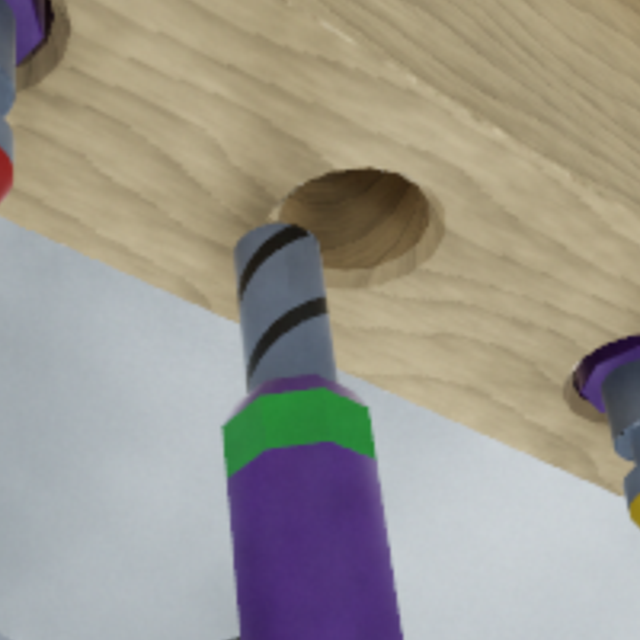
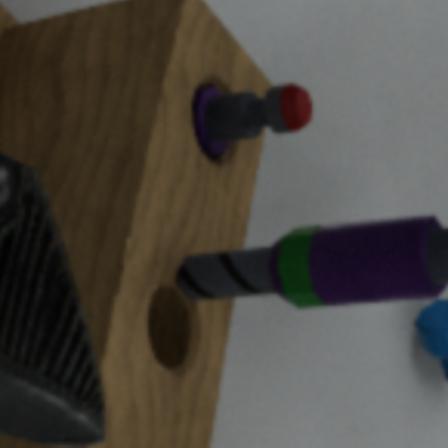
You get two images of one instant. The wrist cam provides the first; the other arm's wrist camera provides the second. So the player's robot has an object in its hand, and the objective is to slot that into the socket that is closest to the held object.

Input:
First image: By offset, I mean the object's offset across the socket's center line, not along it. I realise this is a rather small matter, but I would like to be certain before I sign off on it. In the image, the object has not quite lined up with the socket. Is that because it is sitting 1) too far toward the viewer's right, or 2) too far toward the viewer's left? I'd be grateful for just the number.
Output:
2

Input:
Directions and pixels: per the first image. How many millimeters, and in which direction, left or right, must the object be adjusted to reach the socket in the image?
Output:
8.6 mm, right

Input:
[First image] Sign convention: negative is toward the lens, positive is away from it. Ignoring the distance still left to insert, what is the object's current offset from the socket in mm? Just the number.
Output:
-3.3

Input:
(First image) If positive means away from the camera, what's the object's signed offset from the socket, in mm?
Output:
-3.3 mm
